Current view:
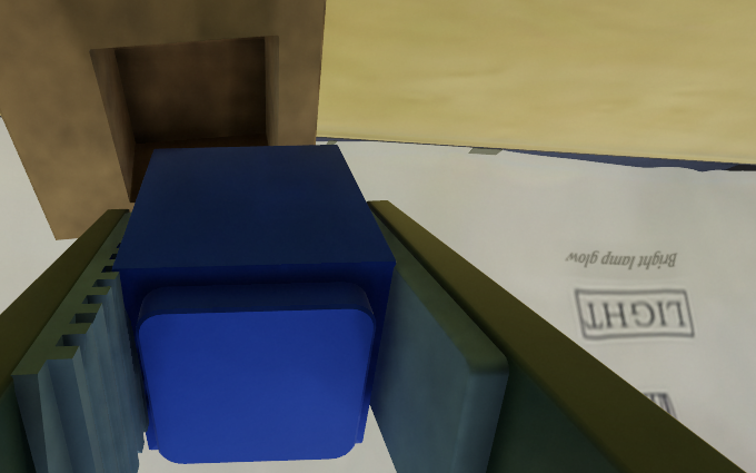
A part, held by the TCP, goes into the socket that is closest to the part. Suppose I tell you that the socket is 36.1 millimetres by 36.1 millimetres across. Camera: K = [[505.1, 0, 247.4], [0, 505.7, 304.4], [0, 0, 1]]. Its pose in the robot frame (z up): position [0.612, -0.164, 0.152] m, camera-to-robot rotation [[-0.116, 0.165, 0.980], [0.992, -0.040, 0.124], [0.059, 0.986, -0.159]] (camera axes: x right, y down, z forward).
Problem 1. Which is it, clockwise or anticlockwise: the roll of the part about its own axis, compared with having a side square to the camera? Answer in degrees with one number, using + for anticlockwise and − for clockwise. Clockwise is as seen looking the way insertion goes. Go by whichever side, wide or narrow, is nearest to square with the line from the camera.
-2

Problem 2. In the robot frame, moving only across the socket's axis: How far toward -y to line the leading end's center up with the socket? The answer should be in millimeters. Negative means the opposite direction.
+9.3
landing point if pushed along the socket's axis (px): (237, 150)

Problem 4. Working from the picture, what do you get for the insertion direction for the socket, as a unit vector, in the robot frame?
[0.52, 0.02, -0.86]

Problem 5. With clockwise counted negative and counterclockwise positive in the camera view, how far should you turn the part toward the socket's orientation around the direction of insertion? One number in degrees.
+2°

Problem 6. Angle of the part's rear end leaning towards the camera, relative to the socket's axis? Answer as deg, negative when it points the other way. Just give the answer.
+13

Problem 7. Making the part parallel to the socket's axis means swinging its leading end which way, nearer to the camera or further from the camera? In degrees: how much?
13 deg nearer
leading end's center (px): (247, 228)

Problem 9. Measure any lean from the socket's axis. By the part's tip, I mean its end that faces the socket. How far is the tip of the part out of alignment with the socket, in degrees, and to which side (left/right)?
3 degrees, right

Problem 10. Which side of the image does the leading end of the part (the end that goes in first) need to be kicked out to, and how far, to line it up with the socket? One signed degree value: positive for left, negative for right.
3°
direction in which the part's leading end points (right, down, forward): [-0.03, -0.59, 0.80]

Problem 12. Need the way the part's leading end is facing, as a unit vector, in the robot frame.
[0.69, 0.10, -0.71]
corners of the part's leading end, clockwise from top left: (153, 148), (338, 143), (324, 294), (172, 299)
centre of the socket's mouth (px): (195, 129)
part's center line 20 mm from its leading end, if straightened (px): (257, 308)
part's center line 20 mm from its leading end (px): (250, 288)
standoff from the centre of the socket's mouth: 26.7 mm

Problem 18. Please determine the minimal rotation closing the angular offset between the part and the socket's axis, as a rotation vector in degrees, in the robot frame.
[-4, 13, -2]

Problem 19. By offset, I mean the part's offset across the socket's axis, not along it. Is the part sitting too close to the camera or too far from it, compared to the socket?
Too far

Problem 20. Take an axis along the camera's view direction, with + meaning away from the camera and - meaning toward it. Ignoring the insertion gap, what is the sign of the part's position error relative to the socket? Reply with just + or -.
+
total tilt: 14 deg
